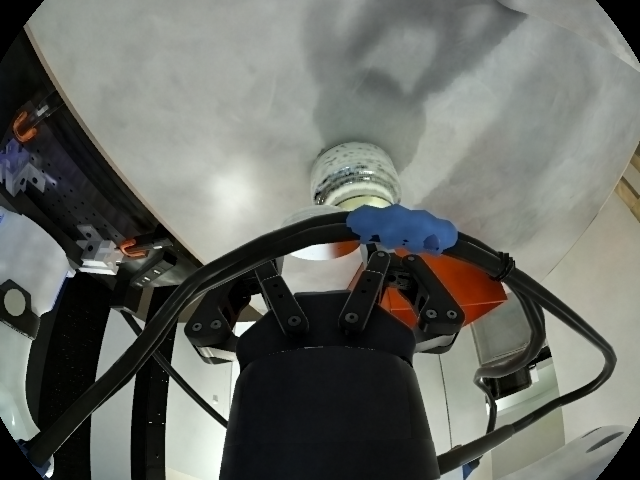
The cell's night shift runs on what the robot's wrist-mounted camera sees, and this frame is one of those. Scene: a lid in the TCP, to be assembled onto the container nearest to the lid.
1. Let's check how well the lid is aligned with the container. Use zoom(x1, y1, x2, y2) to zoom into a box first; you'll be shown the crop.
zoom(170, 30, 460, 320)
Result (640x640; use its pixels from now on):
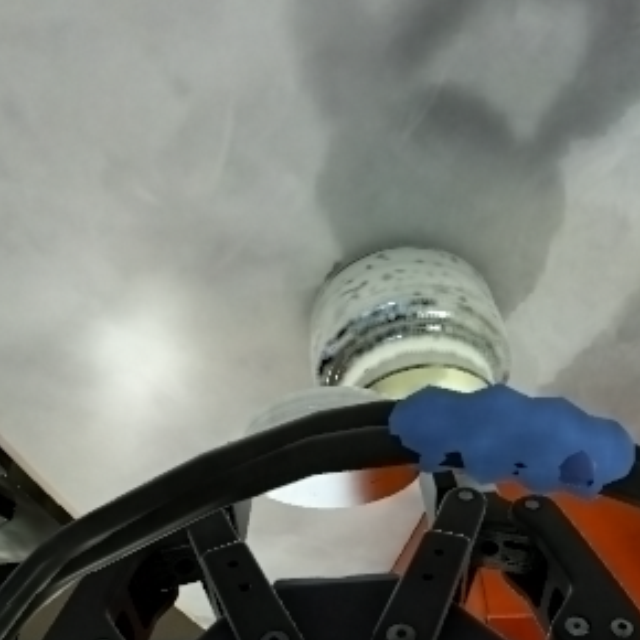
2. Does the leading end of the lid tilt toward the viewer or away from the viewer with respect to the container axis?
toward
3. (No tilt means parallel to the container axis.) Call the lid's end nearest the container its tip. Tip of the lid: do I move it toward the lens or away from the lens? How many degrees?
Away from the lens, 8°
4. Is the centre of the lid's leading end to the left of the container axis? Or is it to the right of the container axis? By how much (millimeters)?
32.9 mm left
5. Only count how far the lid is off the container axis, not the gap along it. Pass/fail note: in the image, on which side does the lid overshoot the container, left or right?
Left
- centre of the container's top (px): (423, 424)
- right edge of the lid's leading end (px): (421, 429)
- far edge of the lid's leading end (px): (343, 479)
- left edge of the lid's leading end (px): (245, 448)
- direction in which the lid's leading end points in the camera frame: [-0.04, -0.87, 0.49]
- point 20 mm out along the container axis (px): (431, 468)
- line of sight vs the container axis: 50 degrees
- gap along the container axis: 4.8 mm
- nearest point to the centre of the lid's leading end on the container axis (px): (424, 434)
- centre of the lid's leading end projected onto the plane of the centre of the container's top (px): (331, 428)
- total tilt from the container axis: 8 degrees
